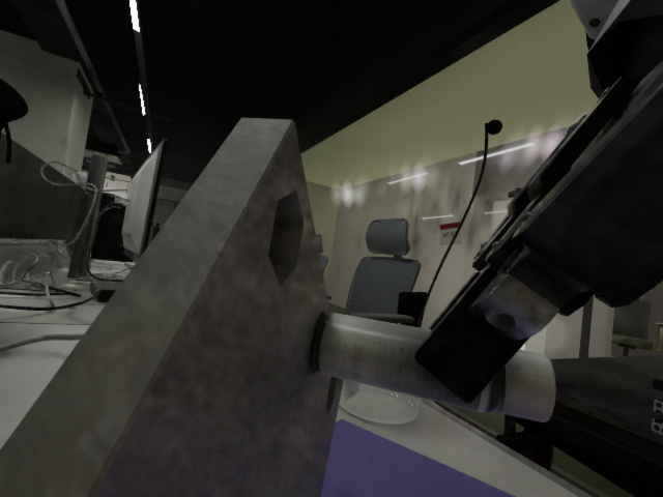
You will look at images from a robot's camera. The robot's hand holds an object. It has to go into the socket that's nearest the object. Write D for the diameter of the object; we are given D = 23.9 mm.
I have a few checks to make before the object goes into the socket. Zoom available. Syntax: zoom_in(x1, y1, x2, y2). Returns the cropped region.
zoom_in(270, 150, 590, 470)
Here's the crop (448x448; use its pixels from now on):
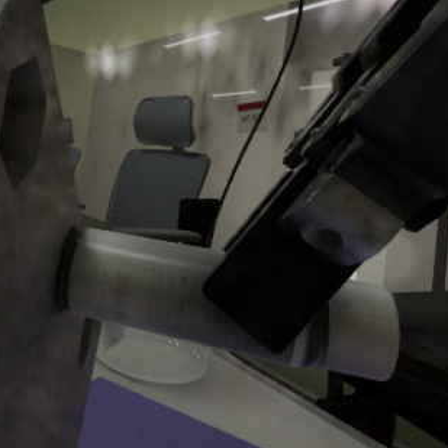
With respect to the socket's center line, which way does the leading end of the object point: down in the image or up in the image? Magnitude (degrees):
up, 1°
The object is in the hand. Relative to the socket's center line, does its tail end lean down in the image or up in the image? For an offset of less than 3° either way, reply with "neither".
neither
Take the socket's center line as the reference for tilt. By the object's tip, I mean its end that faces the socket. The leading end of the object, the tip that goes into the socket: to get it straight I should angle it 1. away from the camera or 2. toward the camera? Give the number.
2
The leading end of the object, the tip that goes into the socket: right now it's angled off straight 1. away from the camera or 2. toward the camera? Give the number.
1
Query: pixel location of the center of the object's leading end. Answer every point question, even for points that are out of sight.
(73, 267)
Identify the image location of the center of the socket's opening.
(67, 269)
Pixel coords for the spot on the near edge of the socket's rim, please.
(57, 267)
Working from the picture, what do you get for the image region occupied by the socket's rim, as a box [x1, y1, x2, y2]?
[54, 225, 78, 314]
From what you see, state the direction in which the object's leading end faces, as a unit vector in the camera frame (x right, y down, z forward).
[-0.94, -0.11, 0.32]
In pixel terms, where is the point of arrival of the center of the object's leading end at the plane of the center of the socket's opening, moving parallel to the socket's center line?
(67, 266)
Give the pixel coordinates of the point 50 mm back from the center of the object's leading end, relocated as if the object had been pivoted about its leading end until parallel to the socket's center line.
(256, 301)
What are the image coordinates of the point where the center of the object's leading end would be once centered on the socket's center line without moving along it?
(73, 270)
